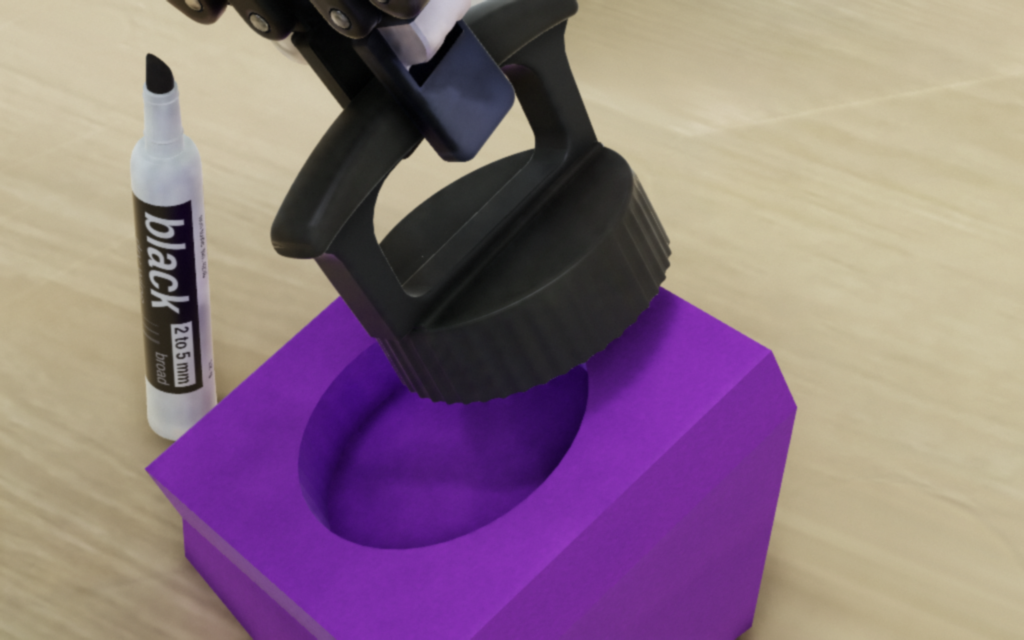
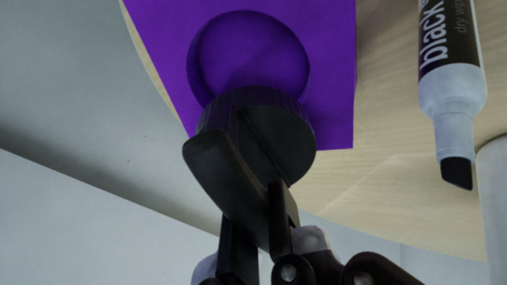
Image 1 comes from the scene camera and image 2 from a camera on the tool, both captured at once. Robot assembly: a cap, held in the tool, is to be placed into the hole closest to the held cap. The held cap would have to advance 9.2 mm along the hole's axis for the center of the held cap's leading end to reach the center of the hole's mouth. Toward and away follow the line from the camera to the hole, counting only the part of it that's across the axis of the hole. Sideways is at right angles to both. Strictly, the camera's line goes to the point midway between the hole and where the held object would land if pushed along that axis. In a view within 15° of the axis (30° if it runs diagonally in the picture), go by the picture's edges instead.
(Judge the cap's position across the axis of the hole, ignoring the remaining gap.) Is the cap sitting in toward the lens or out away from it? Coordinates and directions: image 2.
out
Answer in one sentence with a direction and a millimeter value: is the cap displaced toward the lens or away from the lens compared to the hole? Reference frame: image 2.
It is displaced 28.5 mm away from the lens.
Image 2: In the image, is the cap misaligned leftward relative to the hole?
No
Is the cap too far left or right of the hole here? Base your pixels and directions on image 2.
right
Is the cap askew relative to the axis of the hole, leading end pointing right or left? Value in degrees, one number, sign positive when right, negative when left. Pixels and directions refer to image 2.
-12.5
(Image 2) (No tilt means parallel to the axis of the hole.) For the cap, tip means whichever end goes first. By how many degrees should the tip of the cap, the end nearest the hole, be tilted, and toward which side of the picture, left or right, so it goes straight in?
12.5° to the right
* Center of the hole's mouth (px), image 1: (440, 421)
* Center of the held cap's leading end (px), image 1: (532, 304)
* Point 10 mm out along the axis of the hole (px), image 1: (423, 393)
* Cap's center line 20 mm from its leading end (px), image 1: (494, 235)
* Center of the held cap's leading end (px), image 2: (253, 135)
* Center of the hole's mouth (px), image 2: (246, 80)
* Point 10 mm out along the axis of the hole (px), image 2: (242, 87)
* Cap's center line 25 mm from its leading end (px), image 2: (255, 163)
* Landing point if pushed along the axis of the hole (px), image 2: (255, 126)
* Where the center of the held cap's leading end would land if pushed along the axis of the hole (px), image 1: (546, 331)
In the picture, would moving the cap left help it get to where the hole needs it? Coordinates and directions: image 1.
Yes
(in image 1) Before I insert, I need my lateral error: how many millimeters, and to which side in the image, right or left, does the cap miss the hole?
31.2 mm, right
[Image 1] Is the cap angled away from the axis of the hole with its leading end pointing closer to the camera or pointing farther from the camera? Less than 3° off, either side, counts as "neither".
Closer
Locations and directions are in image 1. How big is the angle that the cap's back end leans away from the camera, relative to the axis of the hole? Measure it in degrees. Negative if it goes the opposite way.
12.7
